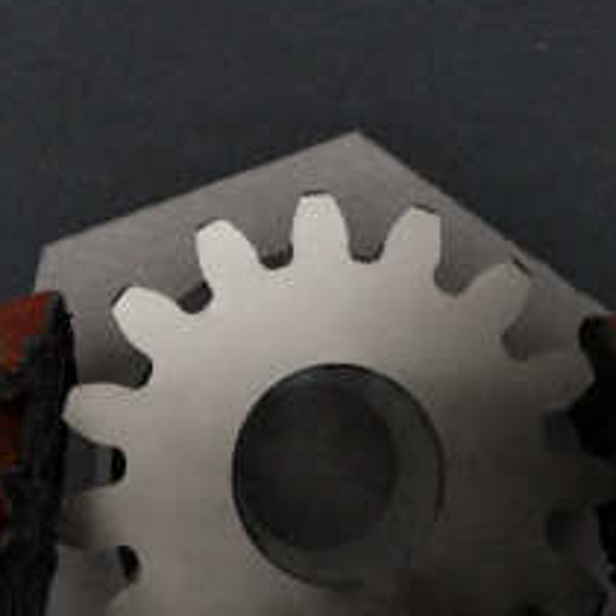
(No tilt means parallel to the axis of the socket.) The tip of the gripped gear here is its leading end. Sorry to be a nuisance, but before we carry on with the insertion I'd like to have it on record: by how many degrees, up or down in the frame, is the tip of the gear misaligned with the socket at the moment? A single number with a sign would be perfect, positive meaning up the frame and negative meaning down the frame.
+7.9°
